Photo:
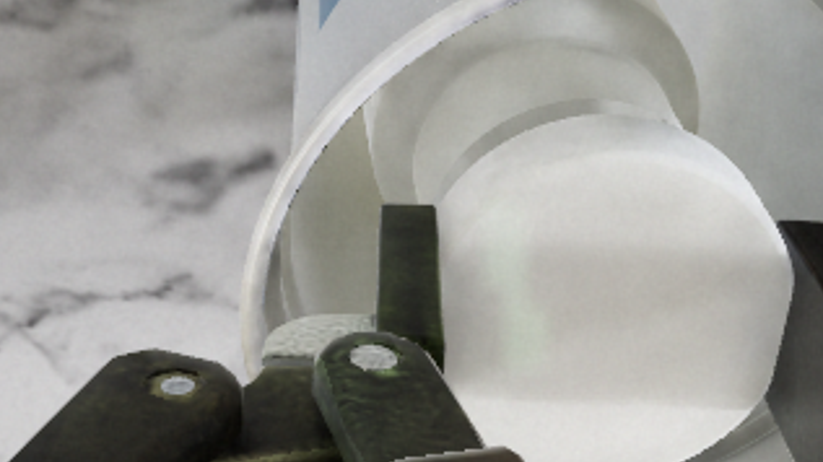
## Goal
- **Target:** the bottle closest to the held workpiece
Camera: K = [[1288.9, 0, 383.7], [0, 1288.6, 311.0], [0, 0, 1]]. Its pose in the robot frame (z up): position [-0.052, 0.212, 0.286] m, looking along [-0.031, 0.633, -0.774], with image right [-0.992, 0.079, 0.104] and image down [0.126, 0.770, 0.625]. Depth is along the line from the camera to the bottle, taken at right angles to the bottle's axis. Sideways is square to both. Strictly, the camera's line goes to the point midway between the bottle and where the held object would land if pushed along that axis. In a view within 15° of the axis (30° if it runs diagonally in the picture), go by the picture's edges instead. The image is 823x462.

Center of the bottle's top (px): [567, 223]
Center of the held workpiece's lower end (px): [591, 282]
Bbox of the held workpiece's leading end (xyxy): [414, 112, 770, 431]
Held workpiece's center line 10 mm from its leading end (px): [604, 318]
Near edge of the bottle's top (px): [524, 110]
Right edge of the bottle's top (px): [704, 171]
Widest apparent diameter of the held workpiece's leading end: 362 px
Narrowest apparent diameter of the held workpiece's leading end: 313 px
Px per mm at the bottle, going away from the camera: 5.5
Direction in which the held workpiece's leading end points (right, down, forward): [-0.02, -0.47, 0.88]
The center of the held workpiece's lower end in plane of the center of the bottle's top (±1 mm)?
No
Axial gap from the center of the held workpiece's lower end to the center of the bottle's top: 17.5 mm
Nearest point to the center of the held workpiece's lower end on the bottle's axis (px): [595, 298]
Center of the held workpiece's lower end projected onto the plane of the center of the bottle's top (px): [563, 207]
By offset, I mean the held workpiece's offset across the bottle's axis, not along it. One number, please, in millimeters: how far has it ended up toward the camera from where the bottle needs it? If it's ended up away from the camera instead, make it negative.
+2.9 mm
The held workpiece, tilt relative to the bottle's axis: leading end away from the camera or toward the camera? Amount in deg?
12 degrees away
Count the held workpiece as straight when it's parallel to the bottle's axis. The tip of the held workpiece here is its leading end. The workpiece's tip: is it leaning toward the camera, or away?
away
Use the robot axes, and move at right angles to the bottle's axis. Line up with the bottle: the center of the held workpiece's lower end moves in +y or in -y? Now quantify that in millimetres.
2.9 mm +y
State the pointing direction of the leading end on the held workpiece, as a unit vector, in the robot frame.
[-0.07, 0.20, -0.98]
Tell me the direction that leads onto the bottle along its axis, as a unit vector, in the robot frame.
[0.00, 0.00, -1.00]
